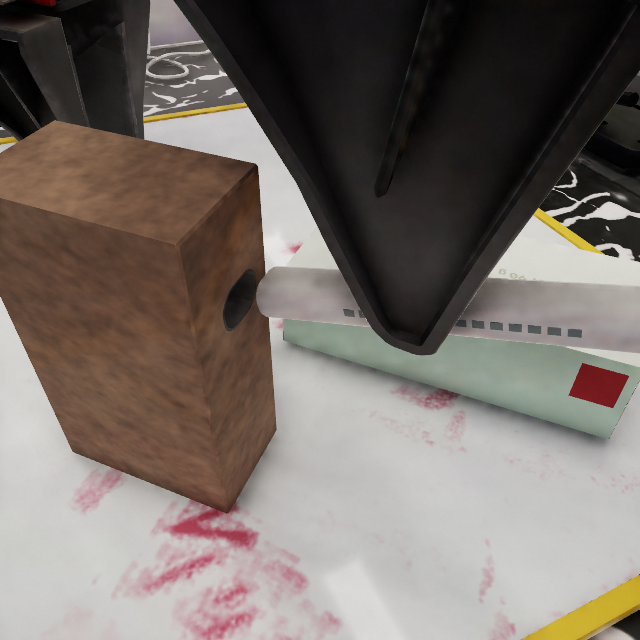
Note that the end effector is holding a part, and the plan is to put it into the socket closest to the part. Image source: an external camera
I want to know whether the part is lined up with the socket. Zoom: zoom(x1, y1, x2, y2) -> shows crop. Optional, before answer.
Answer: zoom(200, 220, 370, 390)
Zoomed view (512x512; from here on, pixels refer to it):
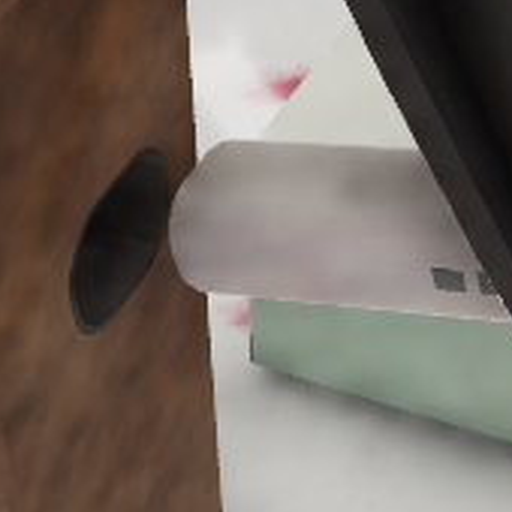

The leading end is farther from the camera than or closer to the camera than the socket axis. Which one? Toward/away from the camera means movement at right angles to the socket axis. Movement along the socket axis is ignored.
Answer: Farther

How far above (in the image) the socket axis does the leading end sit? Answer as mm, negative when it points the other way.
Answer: 4

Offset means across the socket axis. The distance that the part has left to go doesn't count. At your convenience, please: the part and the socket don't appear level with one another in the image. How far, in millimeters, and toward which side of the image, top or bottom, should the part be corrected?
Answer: Toward the bottom, 4 mm

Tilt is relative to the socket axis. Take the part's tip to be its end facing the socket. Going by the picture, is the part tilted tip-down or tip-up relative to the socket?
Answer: tip-down

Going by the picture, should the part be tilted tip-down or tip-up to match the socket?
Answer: tip-up

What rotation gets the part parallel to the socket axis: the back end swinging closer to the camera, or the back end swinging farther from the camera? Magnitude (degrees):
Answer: 10° farther

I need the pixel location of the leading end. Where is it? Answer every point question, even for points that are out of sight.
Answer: [205, 213]

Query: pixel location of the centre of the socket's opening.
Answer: [121, 240]

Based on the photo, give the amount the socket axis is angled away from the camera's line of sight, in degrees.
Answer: 66

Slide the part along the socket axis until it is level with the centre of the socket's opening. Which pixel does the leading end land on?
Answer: [177, 206]

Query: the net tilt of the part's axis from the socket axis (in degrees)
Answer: 14
